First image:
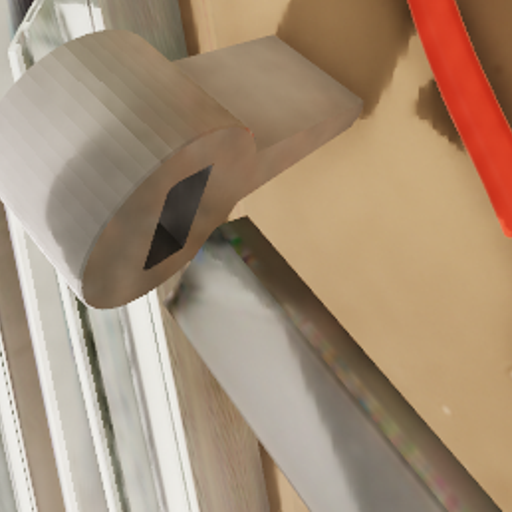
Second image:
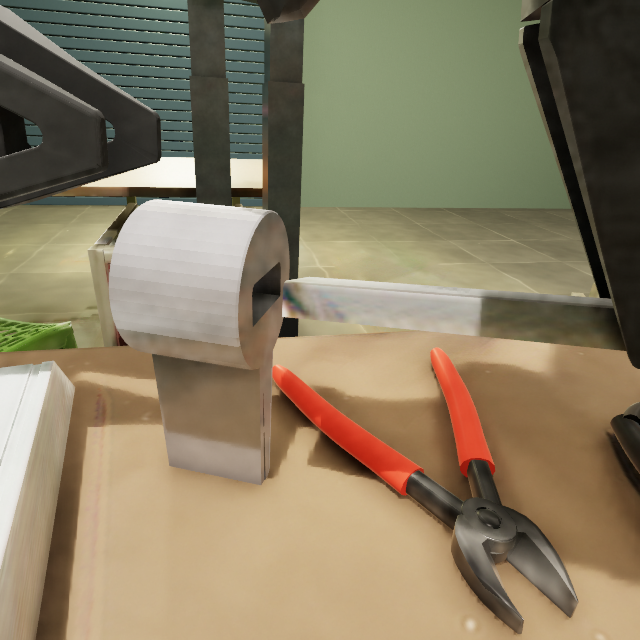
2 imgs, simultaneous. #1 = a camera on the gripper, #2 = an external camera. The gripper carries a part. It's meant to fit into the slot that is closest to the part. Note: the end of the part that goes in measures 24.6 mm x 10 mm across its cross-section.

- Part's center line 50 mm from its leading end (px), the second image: (469, 309)
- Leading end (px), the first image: (202, 260)

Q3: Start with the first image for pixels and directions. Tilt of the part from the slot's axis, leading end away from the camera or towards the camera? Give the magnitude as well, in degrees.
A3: 0°
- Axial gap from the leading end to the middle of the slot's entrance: 10.0 mm

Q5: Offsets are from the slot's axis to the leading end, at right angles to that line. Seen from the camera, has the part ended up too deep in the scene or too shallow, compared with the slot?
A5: Too deep

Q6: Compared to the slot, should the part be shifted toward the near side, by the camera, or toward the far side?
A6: Toward the near side, 1.0 mm.
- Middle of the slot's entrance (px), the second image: (267, 291)
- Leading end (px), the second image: (297, 295)
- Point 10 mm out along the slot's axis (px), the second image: (298, 295)
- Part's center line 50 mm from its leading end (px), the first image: (379, 488)
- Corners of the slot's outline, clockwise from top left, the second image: (251, 286), (280, 260), (280, 295), (252, 327)

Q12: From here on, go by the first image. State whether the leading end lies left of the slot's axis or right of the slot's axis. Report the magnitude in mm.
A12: Left, 2.0 mm

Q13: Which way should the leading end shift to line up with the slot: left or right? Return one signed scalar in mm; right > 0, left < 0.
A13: +2.0
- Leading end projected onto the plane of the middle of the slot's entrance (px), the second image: (265, 290)
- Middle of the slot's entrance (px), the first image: (177, 219)

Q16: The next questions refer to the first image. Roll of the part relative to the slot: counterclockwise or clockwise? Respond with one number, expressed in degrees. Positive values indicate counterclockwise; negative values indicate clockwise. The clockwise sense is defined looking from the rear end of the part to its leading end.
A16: -14

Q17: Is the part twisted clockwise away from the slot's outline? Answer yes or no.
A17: Yes
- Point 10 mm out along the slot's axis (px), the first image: (208, 251)
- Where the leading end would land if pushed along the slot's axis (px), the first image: (171, 227)

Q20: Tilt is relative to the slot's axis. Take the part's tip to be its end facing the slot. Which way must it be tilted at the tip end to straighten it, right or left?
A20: left

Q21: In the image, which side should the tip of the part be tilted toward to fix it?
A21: Left
